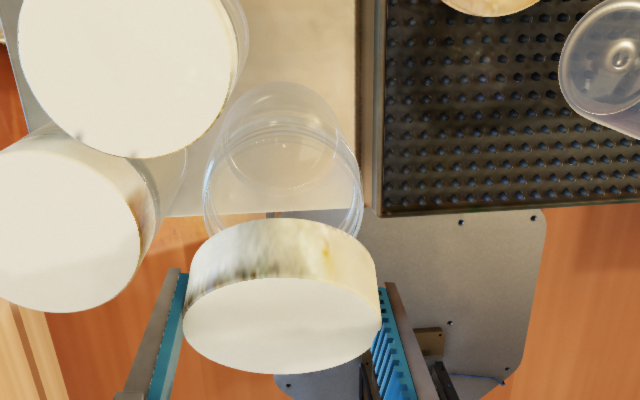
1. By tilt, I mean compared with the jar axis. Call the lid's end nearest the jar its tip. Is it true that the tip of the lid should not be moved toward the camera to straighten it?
Yes
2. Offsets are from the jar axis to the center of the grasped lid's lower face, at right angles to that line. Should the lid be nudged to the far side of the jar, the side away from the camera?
No
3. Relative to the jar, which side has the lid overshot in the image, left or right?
Left
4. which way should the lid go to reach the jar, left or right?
right
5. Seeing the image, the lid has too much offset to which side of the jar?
The left
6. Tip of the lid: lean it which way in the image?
Left
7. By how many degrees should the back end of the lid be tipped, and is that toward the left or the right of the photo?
2.5°, toward the right.
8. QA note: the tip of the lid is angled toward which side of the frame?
Right
